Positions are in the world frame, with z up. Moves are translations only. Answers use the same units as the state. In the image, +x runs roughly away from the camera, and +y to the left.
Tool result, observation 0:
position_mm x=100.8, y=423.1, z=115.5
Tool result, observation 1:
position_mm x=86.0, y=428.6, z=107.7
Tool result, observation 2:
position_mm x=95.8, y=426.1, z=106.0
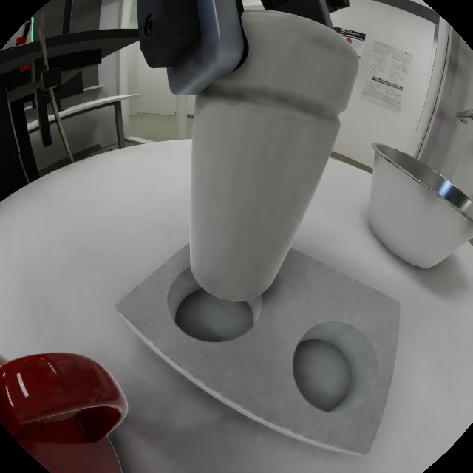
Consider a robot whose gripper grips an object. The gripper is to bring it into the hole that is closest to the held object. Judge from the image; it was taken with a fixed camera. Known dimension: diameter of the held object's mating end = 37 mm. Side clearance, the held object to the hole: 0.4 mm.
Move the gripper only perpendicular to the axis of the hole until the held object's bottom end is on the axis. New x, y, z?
x=80.4, y=433.5, z=106.0
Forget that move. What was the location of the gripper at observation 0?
x=100.8, y=423.1, z=115.5
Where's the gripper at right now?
x=95.8, y=426.1, z=106.0
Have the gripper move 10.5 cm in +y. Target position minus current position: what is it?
x=0.0, y=105.0, z=0.0
